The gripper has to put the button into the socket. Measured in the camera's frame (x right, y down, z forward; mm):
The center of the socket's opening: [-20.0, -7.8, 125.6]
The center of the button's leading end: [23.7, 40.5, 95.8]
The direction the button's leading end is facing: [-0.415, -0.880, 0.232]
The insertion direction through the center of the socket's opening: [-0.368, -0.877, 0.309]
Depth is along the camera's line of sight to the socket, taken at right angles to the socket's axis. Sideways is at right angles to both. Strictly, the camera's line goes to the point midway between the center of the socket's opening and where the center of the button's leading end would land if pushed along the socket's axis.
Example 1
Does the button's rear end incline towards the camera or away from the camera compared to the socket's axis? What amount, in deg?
Away, 4°
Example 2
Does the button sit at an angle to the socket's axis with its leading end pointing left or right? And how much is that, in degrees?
Left, 3°
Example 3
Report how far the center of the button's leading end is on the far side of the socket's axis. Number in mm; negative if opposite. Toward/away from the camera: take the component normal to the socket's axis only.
-10
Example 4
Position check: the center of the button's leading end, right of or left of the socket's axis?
Right
